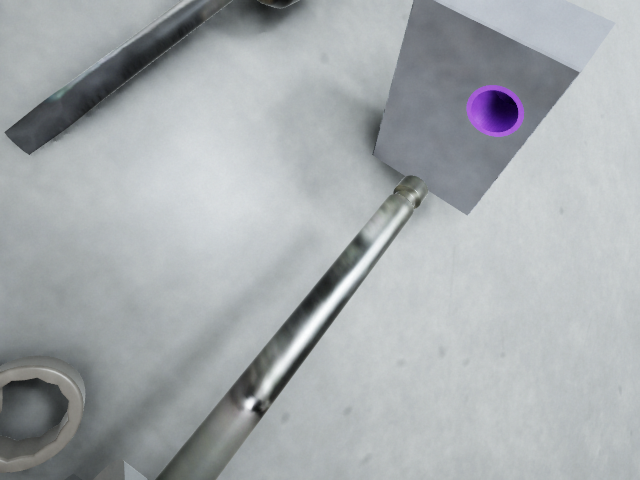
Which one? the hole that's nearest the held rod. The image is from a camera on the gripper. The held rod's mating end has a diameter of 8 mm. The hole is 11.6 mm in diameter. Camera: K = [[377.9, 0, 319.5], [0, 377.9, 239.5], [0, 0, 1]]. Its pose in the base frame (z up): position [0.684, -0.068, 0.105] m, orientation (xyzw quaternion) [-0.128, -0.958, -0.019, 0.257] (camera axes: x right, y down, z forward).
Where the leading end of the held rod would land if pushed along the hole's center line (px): (449, 145)
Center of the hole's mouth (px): (493, 112)
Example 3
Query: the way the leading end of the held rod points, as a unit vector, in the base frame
[-0.89, -0.45, -0.11]
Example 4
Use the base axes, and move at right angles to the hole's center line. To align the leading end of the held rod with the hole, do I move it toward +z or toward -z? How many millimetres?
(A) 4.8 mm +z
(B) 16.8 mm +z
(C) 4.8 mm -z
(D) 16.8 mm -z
B
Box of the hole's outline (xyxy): [471, 90, 518, 132]
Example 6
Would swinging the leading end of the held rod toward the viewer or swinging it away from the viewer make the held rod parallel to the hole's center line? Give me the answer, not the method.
Toward
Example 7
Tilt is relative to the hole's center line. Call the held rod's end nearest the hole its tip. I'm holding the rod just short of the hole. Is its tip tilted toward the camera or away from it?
Away from the camera.
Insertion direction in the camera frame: [0.63, -0.68, 0.38]
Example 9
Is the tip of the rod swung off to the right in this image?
No.
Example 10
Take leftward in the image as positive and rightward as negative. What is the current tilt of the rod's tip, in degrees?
2°
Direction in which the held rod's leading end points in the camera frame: [0.58, -0.65, 0.49]
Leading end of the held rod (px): (414, 186)
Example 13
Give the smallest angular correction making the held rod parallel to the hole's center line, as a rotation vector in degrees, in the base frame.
[-3, 6, 2]
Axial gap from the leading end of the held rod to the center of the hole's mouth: 19.2 mm
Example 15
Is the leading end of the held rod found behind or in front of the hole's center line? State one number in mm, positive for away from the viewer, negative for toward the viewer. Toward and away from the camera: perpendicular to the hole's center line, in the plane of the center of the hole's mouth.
17.2
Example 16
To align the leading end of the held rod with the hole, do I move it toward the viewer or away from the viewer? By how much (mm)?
Toward, 17.2 mm
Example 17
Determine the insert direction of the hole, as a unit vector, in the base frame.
[-0.88, -0.47, 0.00]
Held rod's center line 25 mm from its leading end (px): (367, 248)
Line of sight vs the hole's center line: 39 degrees
